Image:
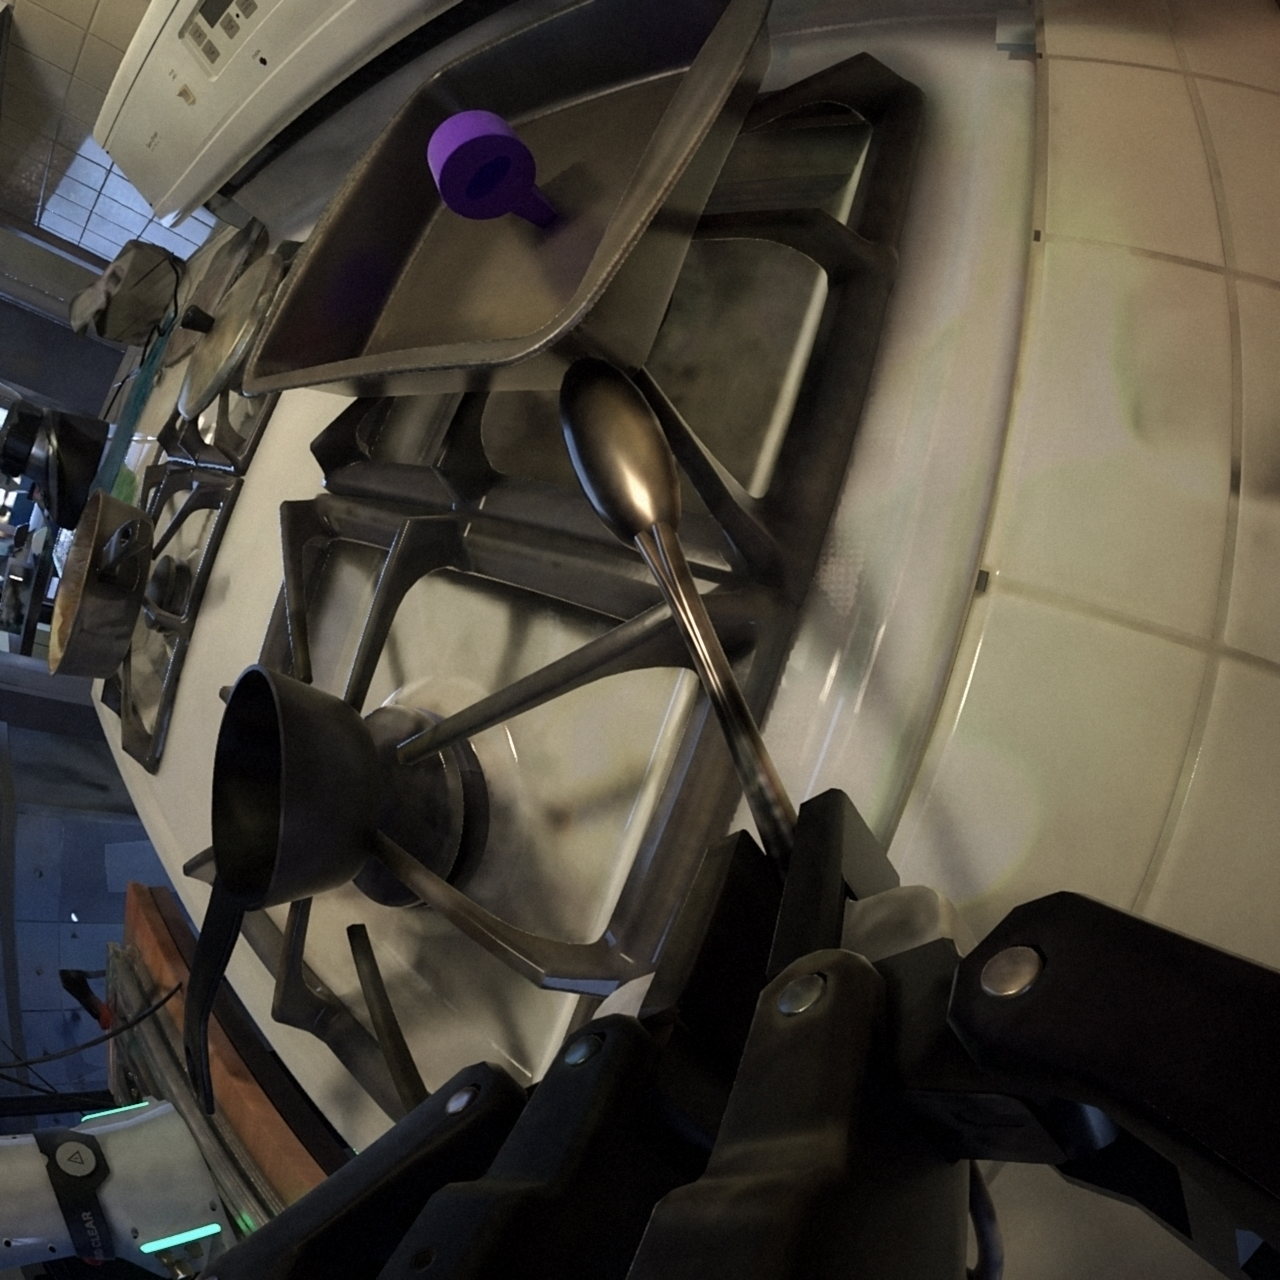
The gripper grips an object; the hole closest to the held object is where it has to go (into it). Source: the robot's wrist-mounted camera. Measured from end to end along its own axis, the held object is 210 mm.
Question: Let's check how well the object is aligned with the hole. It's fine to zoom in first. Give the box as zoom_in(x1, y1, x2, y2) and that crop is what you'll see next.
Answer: zoom_in(370, 90, 950, 670)
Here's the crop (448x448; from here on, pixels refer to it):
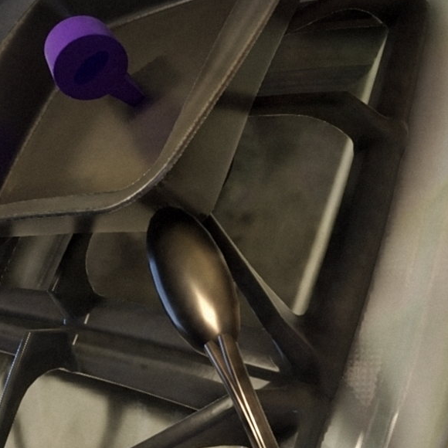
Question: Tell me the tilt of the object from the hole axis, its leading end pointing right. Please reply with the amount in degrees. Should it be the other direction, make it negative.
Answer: 0
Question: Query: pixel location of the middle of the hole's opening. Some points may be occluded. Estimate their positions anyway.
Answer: (91, 68)
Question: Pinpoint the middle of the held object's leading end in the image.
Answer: (157, 211)
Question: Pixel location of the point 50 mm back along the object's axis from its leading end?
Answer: (214, 328)
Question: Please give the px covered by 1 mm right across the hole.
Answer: 2.1
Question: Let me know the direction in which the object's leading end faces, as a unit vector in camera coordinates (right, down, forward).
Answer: [-0.35, -0.84, 0.42]
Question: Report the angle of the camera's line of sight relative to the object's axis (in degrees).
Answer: 41°
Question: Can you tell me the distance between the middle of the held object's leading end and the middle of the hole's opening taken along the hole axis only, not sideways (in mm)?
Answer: 124.3 mm
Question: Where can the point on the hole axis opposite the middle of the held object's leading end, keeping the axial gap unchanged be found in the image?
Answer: (166, 205)
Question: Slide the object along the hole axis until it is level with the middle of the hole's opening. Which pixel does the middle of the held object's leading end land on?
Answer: (85, 71)
